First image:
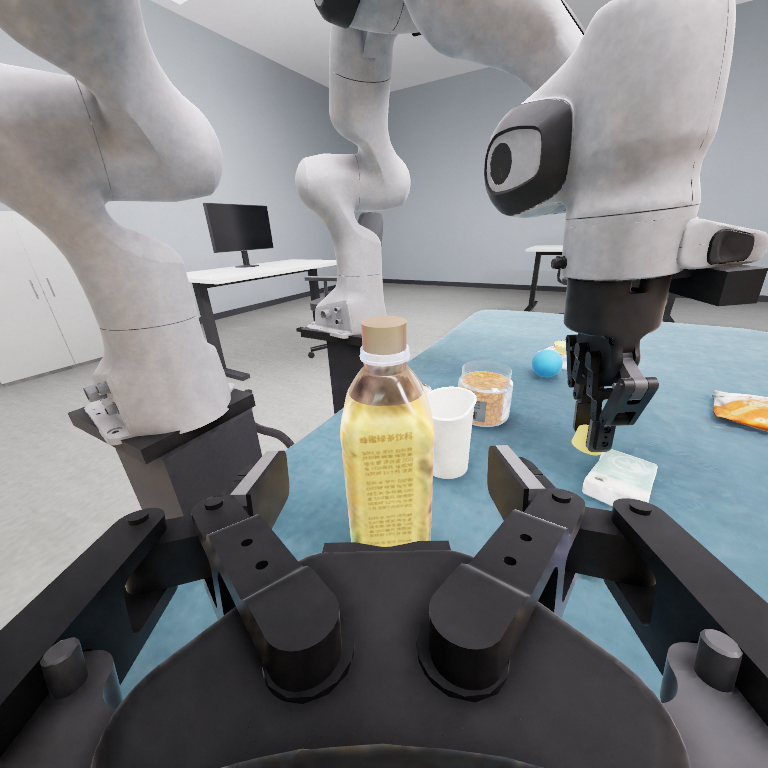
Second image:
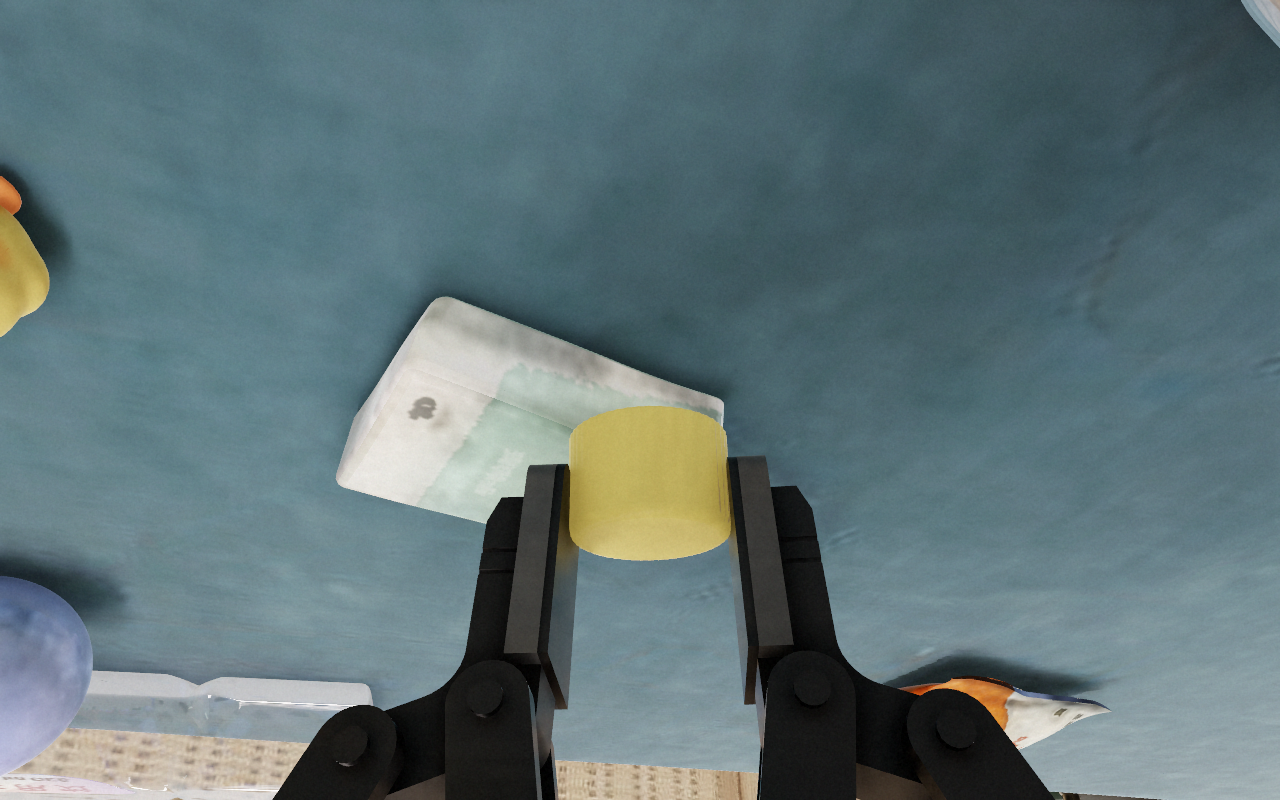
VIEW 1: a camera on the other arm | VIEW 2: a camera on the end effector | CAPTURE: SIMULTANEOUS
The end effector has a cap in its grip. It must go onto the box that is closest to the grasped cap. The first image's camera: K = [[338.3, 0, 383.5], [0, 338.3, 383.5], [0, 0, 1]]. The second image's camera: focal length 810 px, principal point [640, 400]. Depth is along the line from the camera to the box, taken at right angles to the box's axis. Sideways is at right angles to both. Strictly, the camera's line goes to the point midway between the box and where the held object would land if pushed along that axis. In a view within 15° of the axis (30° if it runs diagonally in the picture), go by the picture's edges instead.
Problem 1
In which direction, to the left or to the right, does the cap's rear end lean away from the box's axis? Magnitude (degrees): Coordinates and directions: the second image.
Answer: 1.3° right
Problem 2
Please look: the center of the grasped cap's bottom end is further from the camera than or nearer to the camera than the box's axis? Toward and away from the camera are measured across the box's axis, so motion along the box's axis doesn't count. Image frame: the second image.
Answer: Nearer
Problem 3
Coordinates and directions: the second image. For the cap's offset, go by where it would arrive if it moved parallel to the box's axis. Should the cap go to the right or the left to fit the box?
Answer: It should go to the left.
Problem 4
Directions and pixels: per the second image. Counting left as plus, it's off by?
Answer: -24.9 mm
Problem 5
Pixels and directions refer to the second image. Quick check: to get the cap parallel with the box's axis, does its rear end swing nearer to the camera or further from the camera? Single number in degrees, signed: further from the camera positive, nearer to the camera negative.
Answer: -9.9
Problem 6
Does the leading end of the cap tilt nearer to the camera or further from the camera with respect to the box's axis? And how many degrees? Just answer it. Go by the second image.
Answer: 9.9° nearer
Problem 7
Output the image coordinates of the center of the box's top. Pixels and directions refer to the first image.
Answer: [623, 470]
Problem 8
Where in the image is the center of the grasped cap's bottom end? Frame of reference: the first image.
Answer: [586, 446]
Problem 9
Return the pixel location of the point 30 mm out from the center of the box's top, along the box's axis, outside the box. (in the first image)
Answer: [631, 446]
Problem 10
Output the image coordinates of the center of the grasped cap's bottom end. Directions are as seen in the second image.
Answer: [647, 439]
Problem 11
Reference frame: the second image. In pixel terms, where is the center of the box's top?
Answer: [525, 481]
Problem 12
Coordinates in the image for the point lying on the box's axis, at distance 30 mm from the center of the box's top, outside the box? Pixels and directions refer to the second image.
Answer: [515, 609]
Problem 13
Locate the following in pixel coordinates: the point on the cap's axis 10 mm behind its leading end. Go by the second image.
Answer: [649, 488]
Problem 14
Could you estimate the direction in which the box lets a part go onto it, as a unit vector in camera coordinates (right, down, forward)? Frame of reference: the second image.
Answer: [-0.02, -0.80, 0.60]
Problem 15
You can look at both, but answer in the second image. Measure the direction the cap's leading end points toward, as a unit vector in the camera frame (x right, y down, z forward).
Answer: [-0.02, -0.89, 0.45]
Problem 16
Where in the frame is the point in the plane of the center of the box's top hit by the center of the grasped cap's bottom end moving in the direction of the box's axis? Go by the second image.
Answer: [646, 407]
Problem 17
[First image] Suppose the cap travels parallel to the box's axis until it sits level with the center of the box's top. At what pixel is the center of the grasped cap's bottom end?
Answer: [584, 452]
